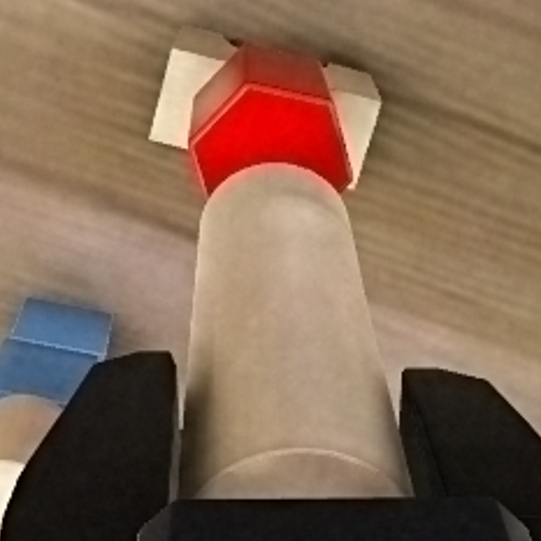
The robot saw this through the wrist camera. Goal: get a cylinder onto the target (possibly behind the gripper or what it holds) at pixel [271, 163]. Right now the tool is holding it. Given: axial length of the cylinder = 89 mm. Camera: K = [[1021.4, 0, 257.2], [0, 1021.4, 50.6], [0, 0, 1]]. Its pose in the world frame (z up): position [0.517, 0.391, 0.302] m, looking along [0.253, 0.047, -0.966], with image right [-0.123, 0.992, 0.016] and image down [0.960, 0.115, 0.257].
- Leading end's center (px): (274, 229)
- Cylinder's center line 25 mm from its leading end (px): (280, 291)
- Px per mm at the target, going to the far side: 3.8
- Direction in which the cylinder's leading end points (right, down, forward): [-0.02, -0.26, 0.96]
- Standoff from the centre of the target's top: 47.5 mm
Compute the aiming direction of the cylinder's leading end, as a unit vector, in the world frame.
[-0.01, -0.01, -1.00]
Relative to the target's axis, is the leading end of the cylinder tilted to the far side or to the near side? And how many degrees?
0°
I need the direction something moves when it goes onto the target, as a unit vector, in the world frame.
[0.00, 0.00, -1.00]
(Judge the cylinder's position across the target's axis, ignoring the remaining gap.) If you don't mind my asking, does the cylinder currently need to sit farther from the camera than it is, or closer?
farther
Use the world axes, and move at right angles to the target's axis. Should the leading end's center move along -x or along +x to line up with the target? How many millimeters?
4.2 mm +x
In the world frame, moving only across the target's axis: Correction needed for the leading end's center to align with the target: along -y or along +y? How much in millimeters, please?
1.2 mm +y
